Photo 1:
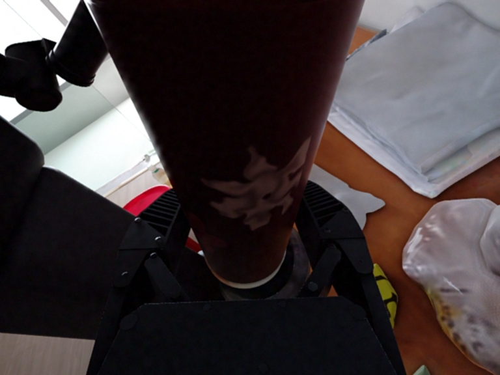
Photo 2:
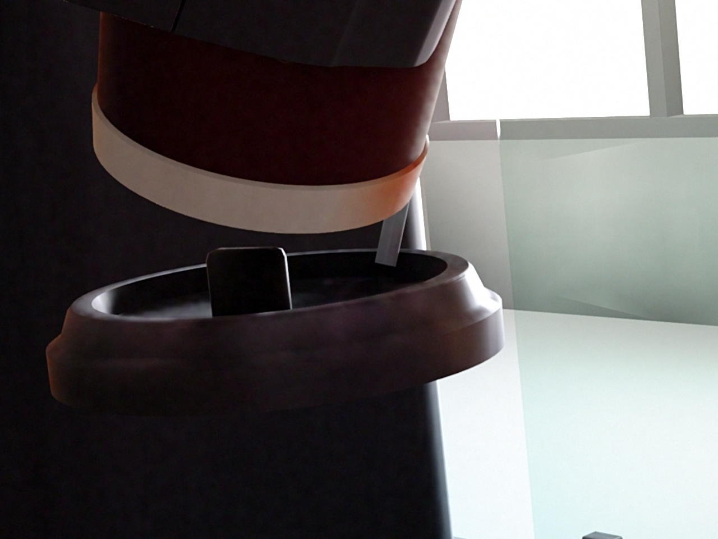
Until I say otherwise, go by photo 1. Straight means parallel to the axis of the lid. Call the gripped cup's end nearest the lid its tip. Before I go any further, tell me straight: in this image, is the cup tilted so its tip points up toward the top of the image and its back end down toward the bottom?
No

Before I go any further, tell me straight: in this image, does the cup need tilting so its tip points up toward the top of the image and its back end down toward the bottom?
Yes

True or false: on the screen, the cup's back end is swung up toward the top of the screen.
True

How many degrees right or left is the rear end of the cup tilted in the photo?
22.6° right.

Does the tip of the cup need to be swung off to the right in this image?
Yes.

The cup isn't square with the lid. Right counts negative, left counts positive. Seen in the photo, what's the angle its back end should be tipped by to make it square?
22.6°
